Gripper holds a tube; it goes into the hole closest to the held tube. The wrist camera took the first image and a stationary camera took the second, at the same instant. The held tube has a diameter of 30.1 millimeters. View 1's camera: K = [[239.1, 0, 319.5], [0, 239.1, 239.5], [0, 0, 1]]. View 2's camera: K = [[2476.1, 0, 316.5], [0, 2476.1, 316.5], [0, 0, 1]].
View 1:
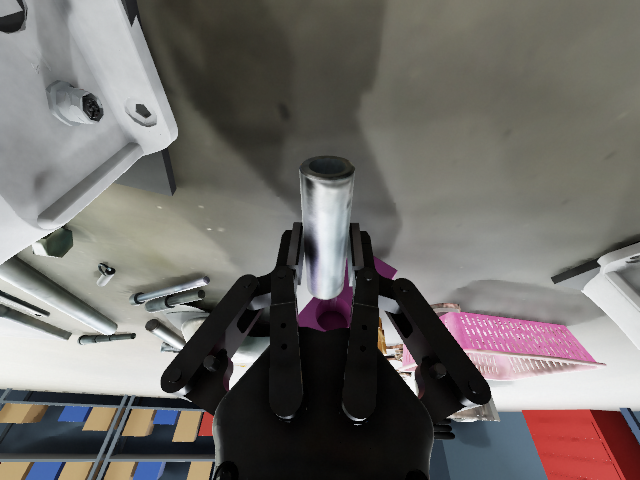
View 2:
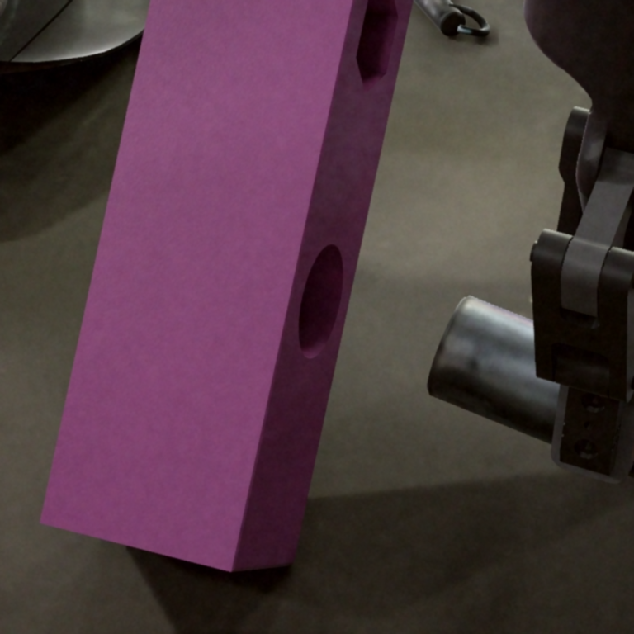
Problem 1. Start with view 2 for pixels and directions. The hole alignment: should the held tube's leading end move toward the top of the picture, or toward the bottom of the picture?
up
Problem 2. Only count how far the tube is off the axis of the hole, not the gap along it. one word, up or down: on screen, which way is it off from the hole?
down
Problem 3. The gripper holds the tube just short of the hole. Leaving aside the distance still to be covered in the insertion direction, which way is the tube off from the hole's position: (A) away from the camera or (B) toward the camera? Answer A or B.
A
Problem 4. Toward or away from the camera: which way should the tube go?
Toward the camera
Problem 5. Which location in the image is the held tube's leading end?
(446, 344)
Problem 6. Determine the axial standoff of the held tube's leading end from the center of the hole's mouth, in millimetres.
34 mm
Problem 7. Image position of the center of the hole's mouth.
(321, 301)
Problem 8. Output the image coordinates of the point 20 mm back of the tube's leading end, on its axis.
(512, 370)
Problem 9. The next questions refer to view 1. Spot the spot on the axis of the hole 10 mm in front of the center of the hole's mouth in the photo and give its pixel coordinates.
(334, 309)
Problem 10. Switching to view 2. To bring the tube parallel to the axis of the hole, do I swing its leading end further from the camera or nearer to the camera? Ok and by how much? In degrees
further, 8°
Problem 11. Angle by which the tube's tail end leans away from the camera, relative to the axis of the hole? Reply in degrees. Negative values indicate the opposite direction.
8
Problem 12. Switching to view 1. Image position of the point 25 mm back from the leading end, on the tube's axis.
(325, 263)
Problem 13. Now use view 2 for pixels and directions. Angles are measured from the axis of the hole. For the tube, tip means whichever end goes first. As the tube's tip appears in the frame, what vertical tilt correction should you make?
Tip tilted down
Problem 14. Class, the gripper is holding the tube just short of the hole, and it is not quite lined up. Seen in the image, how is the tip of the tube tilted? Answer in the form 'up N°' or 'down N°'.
up 10°
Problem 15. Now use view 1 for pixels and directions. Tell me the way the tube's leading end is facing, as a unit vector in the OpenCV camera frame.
[0.00, 0.75, 0.66]
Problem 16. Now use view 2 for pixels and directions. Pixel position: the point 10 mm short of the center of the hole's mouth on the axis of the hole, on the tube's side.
(354, 308)
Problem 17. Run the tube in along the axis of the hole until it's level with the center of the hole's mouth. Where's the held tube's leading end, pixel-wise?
(333, 319)
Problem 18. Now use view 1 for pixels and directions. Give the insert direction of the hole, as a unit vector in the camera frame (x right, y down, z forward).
[0.00, 0.60, 0.80]
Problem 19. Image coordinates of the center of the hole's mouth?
(333, 313)
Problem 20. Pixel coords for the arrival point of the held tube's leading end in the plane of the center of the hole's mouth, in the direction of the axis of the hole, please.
(324, 301)
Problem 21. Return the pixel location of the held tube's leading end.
(324, 284)
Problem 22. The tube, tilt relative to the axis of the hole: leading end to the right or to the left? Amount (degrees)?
right, 1°
